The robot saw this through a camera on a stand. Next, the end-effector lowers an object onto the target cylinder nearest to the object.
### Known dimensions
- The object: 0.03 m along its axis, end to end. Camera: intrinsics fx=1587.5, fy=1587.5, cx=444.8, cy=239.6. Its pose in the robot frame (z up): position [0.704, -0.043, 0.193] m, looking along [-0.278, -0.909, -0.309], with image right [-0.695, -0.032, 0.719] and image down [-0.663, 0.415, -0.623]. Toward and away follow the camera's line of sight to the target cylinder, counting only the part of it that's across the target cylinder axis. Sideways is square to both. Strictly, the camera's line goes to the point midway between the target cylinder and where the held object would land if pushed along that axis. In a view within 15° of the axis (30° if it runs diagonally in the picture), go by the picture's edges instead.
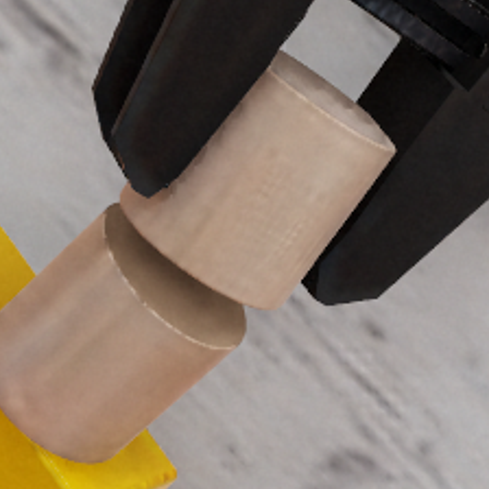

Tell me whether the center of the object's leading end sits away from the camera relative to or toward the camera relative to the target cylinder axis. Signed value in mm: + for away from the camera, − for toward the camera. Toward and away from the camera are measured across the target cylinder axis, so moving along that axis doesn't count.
-0.2
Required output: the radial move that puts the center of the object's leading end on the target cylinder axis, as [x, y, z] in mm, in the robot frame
[-0.1, -0.2, 0.0]
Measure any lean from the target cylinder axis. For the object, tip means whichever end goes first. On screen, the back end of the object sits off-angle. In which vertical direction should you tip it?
Down
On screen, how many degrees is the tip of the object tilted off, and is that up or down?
11°, down
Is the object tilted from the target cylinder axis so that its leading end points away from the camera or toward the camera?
Toward
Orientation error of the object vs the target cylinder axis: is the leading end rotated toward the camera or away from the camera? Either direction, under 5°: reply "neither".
Toward
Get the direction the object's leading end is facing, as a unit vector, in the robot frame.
[-0.15, 0.20, -0.97]
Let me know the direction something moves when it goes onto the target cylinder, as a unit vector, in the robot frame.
[0.00, 0.00, -1.00]
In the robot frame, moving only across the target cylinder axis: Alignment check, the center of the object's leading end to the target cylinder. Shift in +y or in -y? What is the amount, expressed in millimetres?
-y, 0.2 mm
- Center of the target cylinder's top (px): (177, 272)
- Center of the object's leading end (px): (200, 251)
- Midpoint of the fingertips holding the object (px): (221, 215)
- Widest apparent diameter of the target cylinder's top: 191 px
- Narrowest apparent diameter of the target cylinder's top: 84 px
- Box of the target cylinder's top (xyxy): [104, 200, 248, 349]
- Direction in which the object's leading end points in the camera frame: [-0.60, 0.79, 0.16]
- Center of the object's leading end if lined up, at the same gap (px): (200, 251)
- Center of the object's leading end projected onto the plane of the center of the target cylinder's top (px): (177, 273)
